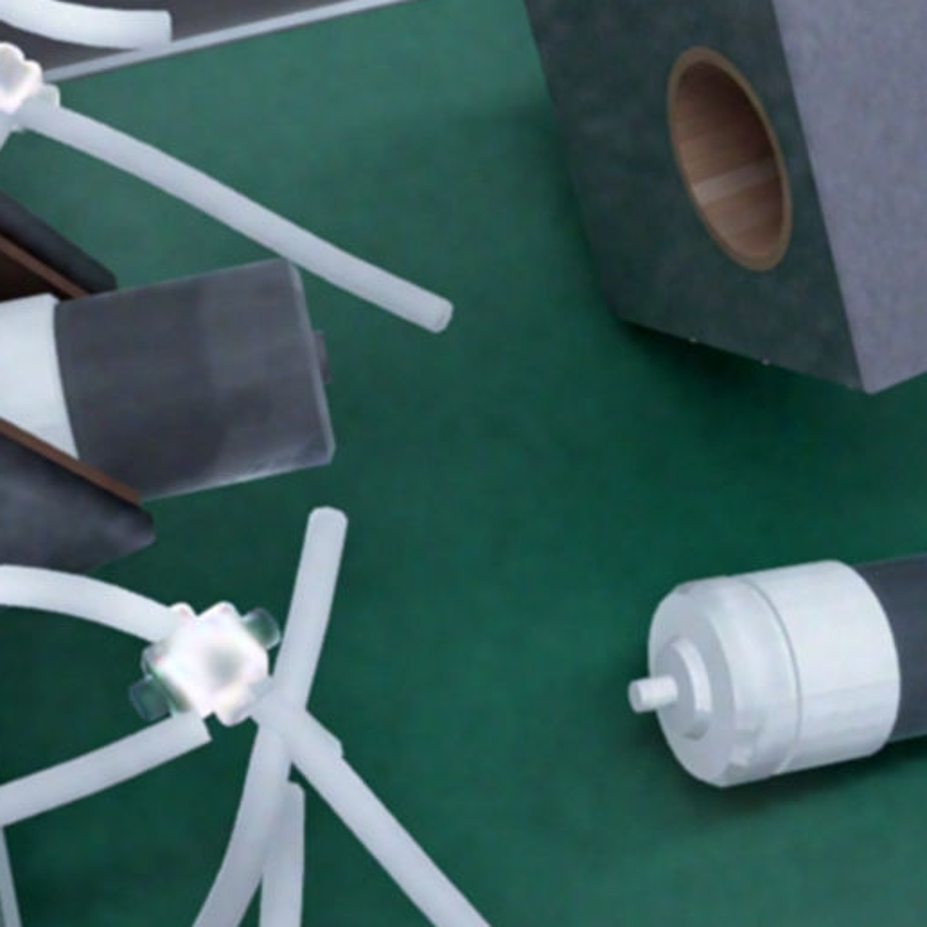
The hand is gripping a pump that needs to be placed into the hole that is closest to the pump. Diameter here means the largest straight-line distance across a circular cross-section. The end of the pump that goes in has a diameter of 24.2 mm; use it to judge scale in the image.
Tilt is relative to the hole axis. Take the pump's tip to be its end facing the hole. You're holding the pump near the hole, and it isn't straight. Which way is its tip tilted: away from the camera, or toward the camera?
toward

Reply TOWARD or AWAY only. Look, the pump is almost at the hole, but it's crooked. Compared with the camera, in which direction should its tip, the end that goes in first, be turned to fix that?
AWAY

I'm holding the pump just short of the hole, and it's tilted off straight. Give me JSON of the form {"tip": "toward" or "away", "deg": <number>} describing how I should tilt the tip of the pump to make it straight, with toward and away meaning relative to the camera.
{"tip": "away", "deg": 13}

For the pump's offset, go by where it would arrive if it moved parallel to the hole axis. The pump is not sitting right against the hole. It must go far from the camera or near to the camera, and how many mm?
Far from the camera, by 10.2 mm.

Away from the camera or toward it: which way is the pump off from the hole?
toward

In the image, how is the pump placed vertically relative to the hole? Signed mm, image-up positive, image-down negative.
-5.2 mm

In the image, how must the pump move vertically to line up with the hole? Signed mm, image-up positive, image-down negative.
+5.2 mm

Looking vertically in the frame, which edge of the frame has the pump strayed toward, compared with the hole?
The bottom edge

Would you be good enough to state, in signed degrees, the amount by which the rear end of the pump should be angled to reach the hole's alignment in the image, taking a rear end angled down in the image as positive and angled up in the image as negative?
+9°
